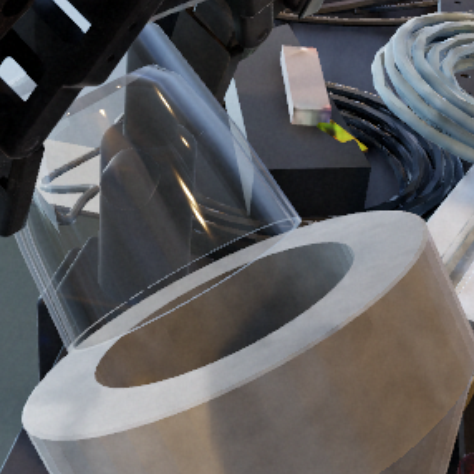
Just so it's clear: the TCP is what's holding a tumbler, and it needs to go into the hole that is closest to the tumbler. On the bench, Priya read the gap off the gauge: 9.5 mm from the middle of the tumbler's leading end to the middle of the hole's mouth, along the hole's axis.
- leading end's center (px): (185, 282)
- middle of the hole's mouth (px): (224, 309)
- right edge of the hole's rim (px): (349, 246)
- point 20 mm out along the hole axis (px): (194, 247)
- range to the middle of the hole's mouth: 29.2 cm
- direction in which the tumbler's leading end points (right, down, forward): [0.48, 0.87, 0.12]
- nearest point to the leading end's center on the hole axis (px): (210, 280)
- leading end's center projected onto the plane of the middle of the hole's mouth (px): (199, 310)
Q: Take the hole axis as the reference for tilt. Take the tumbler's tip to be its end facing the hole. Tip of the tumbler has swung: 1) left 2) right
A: 2
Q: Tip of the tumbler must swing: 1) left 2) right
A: 1
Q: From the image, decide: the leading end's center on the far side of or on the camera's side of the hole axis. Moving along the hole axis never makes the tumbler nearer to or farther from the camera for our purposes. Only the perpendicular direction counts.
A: far side
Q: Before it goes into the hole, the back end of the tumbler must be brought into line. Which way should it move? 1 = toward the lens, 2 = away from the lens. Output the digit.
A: 1
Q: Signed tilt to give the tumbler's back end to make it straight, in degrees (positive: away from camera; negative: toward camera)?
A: -6°
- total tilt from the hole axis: 7°
